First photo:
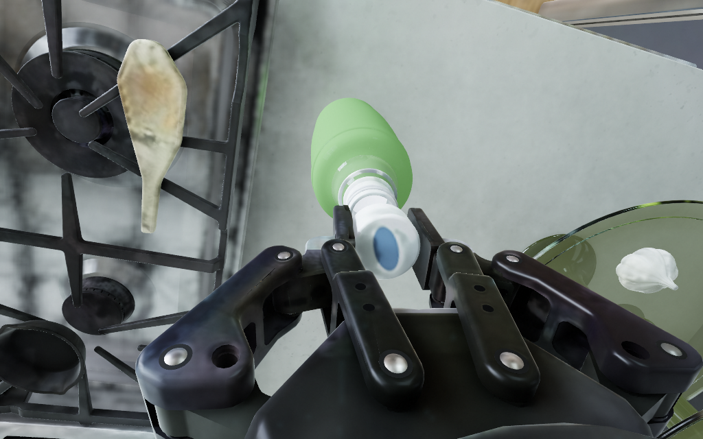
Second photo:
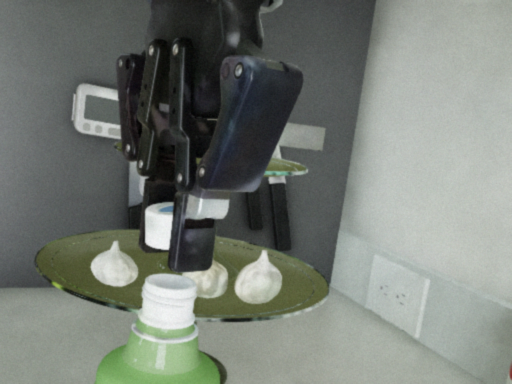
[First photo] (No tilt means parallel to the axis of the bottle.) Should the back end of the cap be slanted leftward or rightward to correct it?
It should be slanted leftward.

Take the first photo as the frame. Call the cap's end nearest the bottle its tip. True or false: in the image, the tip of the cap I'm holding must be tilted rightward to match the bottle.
True

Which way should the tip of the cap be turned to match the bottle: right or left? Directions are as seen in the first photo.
Right

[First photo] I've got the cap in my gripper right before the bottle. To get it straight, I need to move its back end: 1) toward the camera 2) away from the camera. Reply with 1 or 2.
2
